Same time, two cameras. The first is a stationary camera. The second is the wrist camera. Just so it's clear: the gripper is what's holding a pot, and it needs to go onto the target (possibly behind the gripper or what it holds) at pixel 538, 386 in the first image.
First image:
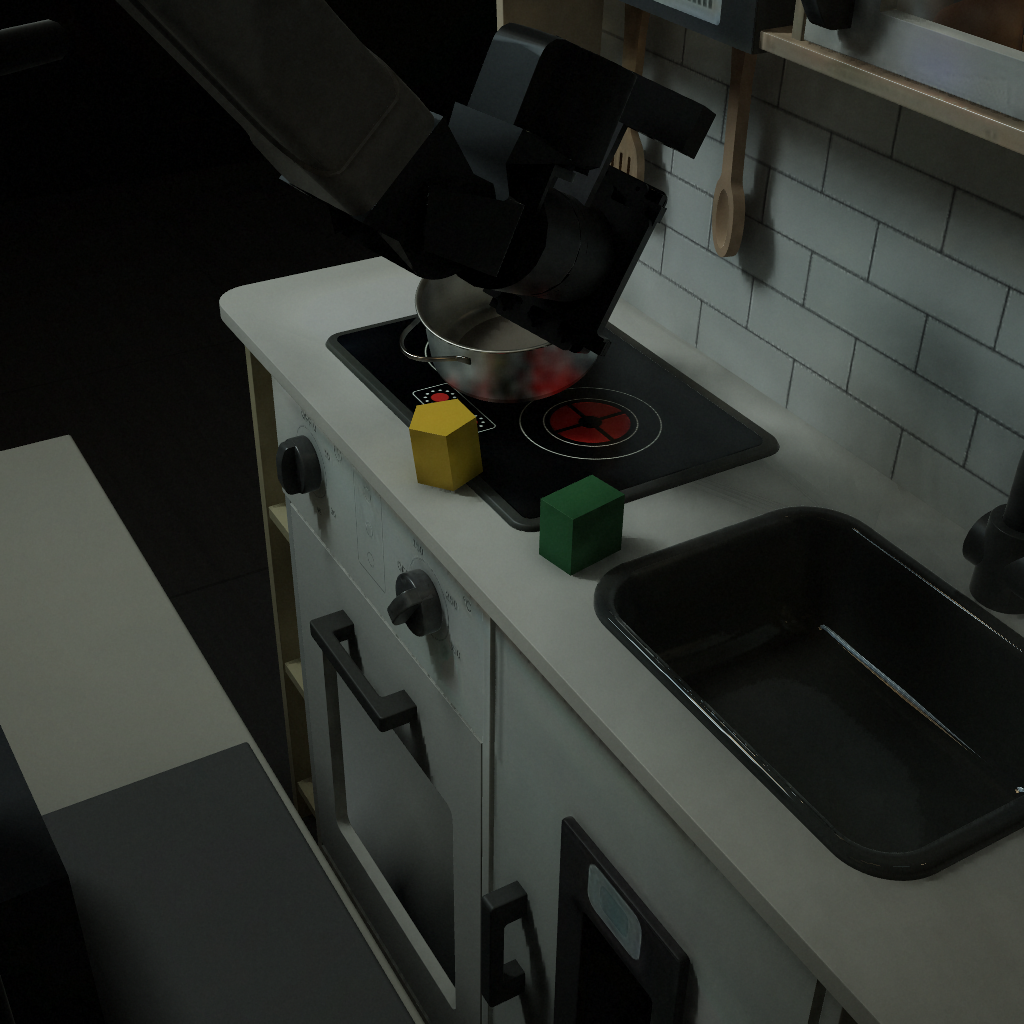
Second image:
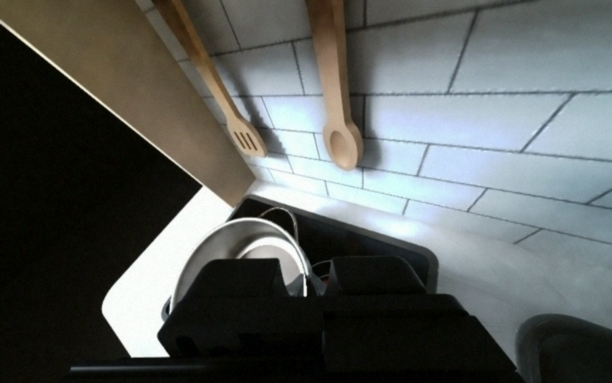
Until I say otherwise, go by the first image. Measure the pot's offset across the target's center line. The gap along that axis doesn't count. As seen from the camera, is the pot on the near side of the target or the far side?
far

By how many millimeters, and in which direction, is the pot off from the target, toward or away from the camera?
6 mm away from the camera

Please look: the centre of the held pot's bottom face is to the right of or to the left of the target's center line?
left

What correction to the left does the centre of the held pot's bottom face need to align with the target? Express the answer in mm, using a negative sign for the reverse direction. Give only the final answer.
-15

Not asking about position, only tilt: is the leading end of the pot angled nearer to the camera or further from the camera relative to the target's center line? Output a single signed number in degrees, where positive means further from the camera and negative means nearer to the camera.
12

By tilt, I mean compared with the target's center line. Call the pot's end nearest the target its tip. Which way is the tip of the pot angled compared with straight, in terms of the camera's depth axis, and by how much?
Away from the camera, 12°
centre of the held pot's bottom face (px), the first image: (516, 353)
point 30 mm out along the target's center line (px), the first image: (539, 345)
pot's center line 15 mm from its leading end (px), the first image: (514, 335)
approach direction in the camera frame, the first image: [-0.01, 0.83, 0.56]
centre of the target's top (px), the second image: (284, 286)
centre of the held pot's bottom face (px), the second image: (263, 286)
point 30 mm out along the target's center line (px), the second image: (274, 280)
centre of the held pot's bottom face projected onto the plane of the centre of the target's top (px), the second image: (271, 289)
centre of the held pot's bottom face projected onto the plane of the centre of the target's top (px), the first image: (516, 381)
